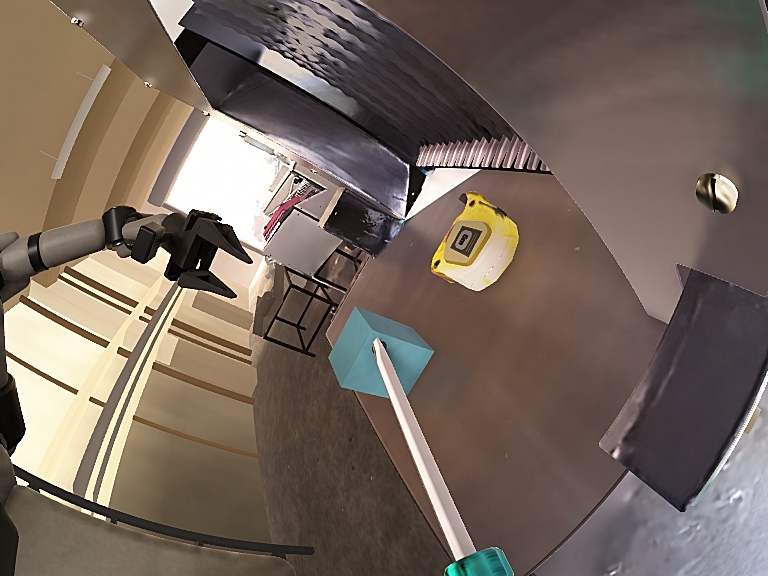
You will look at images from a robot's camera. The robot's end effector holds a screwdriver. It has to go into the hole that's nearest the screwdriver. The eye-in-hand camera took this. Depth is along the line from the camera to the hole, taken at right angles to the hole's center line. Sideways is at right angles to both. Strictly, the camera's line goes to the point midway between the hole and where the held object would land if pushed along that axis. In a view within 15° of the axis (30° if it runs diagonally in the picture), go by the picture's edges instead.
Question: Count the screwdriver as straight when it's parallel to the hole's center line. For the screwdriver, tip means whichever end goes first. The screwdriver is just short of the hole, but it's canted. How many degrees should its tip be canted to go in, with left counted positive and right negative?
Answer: +9°
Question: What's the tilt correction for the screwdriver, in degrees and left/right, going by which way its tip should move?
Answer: 9° left
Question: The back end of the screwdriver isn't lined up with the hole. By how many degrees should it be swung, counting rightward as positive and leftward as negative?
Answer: +9°
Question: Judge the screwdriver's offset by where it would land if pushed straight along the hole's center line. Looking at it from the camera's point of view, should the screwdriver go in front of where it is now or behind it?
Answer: behind
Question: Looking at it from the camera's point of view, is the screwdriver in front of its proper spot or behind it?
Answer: front
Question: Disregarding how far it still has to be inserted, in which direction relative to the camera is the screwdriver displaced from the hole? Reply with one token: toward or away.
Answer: toward
